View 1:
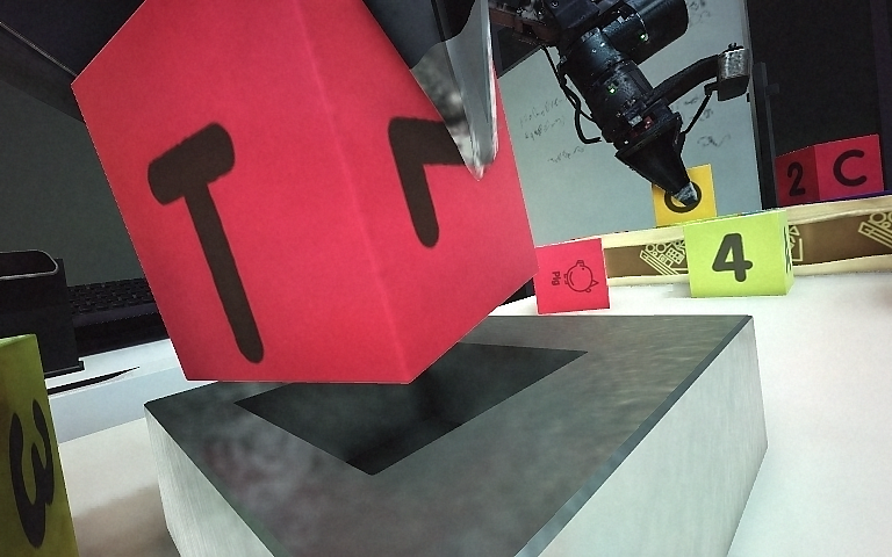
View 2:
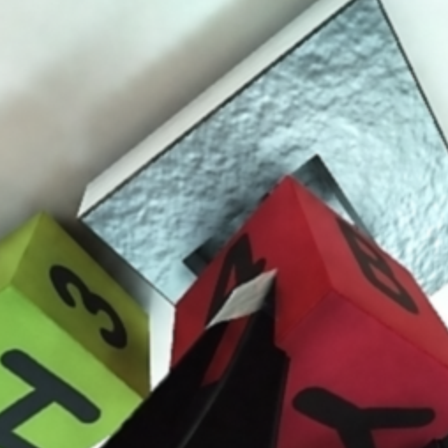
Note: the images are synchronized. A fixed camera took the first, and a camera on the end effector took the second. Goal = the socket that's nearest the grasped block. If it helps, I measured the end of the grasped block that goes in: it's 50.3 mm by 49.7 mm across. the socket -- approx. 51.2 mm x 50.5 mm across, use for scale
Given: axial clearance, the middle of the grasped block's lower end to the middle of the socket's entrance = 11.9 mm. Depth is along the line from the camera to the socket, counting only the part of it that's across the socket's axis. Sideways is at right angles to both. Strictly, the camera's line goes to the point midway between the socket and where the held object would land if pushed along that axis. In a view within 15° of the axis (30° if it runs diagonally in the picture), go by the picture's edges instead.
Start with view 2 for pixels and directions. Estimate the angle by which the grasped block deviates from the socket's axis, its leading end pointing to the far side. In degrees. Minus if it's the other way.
-2

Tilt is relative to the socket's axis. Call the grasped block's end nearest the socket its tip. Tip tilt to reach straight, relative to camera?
2° away from the camera.

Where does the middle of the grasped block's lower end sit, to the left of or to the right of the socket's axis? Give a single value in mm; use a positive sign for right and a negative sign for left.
-3.5

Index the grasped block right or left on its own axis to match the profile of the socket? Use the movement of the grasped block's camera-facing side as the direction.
right

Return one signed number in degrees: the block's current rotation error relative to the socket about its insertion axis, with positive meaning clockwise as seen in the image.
-15

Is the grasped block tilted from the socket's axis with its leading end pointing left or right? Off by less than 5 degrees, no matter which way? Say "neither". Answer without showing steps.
right
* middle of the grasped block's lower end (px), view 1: [379, 321]
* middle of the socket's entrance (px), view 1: [408, 377]
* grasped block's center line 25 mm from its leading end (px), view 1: [342, 194]
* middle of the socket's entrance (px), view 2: [296, 265]
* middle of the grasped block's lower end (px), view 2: [295, 286]
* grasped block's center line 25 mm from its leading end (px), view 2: [311, 342]
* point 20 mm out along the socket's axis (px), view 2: [316, 297]
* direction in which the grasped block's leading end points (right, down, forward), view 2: [-0.18, -0.53, 0.83]
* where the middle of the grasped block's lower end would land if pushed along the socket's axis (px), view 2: [285, 268]
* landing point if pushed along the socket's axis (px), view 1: [389, 381]

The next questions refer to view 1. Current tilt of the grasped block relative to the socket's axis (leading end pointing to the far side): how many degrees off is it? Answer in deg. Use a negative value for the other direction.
5
